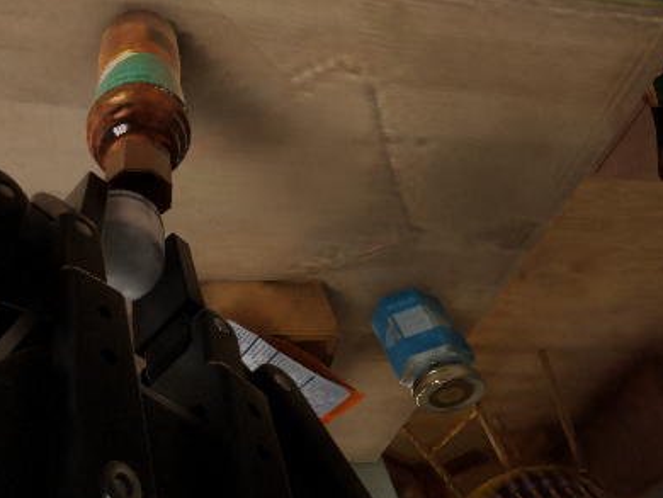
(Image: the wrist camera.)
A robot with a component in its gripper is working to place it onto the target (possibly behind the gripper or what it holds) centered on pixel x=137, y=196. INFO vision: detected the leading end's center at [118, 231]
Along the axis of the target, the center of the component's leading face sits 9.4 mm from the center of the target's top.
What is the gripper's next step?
Swing the component's tail end 14° away from the camera, pivoting on its leading end. Move the component 5.9 mm right and 7.2 mm towards the camera. Then slide it straight on.

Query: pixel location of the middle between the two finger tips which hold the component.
[120, 229]

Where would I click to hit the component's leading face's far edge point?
[117, 270]

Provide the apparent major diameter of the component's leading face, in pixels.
91

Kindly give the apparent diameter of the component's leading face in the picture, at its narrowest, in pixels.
81

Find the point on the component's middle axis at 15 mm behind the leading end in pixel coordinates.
[117, 255]

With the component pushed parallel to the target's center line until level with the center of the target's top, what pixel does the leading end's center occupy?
[119, 212]

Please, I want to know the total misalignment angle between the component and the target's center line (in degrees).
14
